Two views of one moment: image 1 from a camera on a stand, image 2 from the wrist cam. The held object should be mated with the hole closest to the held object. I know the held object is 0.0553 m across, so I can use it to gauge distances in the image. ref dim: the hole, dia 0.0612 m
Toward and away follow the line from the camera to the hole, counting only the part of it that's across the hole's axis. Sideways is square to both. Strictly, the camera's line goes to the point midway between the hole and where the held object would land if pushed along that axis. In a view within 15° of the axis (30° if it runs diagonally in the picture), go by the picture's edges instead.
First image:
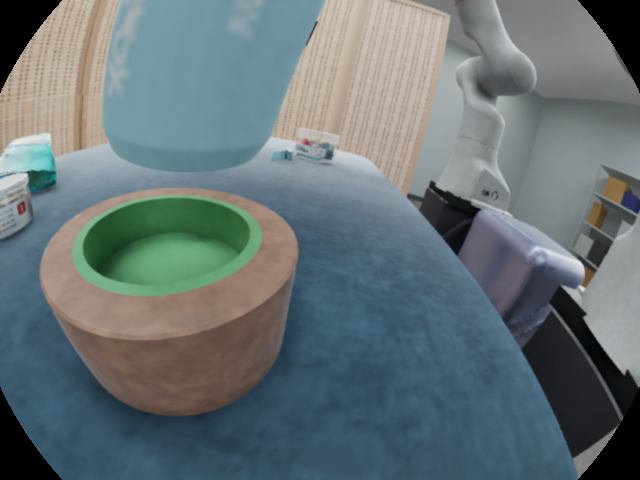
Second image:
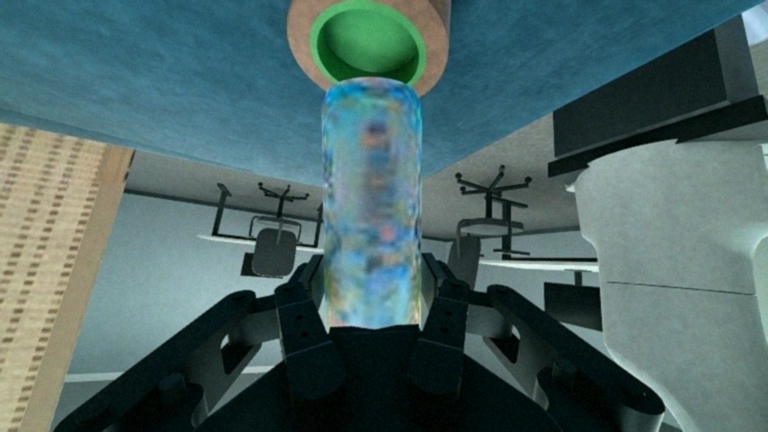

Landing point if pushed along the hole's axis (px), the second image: x=377, y=52
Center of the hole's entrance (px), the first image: x=165, y=227
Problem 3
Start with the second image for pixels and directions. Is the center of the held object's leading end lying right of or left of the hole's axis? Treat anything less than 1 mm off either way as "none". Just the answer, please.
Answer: Right
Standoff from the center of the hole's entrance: 30.6 mm
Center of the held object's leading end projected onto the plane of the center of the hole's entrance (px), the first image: x=183, y=221
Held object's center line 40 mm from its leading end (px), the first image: x=216, y=12
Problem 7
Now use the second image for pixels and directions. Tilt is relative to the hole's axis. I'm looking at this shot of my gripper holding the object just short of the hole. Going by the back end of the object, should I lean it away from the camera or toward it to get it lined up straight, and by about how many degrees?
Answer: Toward the camera, 14°
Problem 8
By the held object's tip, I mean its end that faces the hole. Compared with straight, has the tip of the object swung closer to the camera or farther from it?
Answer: closer
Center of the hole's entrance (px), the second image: x=368, y=59
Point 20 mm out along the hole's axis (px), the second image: x=364, y=88
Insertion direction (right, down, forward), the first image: [-0.21, 0.87, 0.44]
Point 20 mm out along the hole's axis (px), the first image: x=163, y=170
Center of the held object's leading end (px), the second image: x=372, y=98
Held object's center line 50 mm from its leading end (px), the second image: x=372, y=188
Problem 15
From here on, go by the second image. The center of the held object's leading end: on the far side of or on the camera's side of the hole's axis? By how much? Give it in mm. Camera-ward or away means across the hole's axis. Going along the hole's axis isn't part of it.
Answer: Camera's side, 6.4 mm
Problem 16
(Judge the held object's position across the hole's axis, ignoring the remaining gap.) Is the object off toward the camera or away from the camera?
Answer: toward the camera
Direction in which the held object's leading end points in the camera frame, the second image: [0.00, -1.00, -0.05]
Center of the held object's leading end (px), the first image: x=185, y=135
